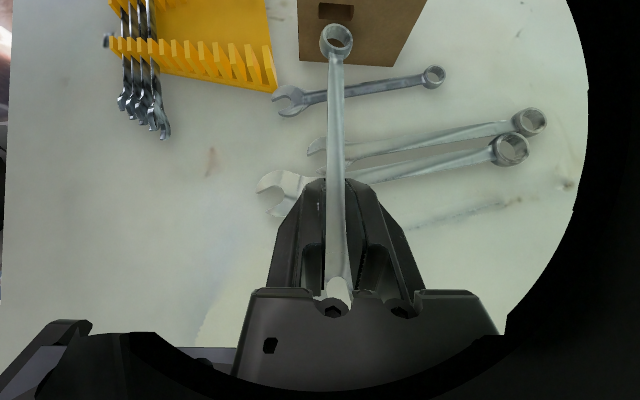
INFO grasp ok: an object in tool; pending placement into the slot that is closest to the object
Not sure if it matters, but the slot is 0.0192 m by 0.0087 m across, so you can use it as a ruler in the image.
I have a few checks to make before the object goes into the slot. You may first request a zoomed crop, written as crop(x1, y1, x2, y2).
crop(250, 0, 450, 200)
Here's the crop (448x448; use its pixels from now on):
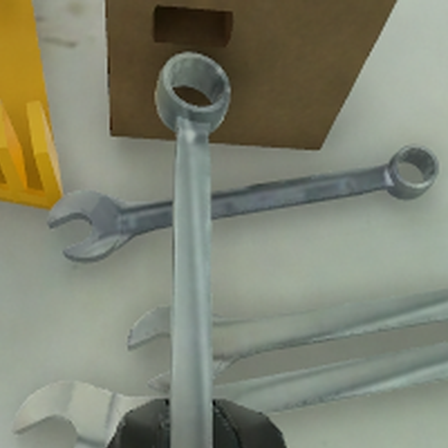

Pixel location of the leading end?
x=192, y=65

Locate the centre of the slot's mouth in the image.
x=192, y=27

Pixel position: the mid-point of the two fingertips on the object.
x=188, y=407

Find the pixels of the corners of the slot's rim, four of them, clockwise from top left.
x=152, y=4, x=236, y=11, x=228, y=48, x=150, y=41

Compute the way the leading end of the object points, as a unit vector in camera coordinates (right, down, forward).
[0.02, -0.98, 0.20]

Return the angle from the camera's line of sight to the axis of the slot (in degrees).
41°

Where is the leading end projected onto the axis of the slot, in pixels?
x=191, y=41

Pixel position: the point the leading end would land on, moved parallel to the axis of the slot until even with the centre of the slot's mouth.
x=193, y=51

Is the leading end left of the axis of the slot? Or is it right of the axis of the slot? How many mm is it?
Right, 0.3 mm

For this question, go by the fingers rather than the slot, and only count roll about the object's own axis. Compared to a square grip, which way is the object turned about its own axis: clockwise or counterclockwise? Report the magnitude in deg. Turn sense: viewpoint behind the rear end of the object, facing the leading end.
Clockwise, 11°

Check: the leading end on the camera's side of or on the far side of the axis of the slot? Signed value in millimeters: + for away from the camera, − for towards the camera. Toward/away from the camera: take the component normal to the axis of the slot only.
6.2

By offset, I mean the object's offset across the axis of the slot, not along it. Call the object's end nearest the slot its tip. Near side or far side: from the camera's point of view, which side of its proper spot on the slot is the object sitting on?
Far side

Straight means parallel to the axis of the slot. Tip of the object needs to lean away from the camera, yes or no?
No

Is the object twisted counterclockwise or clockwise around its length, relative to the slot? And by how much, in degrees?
Clockwise, 8°

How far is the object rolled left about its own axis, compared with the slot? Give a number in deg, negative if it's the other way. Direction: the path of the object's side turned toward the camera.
-8
